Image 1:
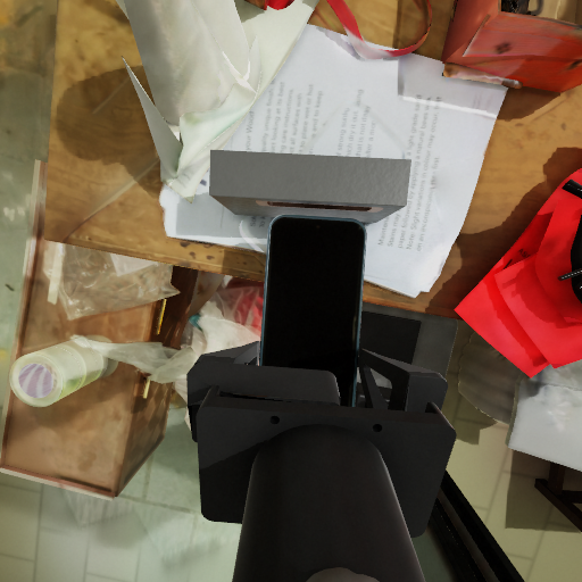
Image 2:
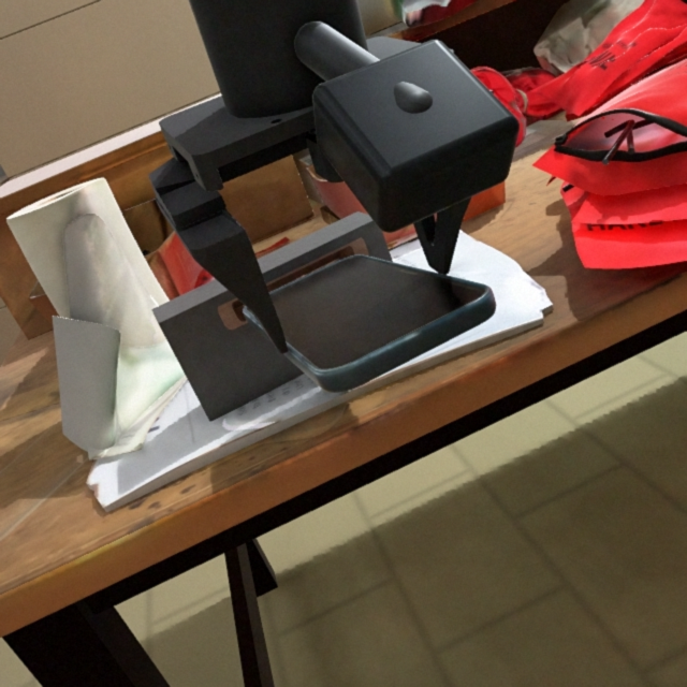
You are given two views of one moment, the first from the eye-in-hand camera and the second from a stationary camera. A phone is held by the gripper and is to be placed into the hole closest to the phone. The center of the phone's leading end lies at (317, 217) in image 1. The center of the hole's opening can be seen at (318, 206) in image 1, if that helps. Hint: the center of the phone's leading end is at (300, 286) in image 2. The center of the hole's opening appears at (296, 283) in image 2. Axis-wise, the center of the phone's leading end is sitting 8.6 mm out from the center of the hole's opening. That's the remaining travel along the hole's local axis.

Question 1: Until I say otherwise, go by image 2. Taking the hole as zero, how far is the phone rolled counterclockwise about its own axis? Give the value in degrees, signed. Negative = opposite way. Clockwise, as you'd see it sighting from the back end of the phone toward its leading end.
-1
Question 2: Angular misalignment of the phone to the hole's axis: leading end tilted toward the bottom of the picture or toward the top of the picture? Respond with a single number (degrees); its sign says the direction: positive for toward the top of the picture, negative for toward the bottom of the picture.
-5
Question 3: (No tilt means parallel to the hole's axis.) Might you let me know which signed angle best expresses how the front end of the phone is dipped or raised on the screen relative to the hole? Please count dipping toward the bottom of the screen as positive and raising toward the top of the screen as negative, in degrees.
+5°
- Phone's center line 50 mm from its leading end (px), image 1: (313, 277)
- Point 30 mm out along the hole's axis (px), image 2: (311, 294)
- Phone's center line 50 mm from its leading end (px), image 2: (325, 297)
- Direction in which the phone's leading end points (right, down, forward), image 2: [-0.33, -0.20, 0.92]
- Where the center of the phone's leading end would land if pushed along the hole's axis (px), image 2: (296, 283)
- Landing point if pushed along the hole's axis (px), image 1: (318, 206)
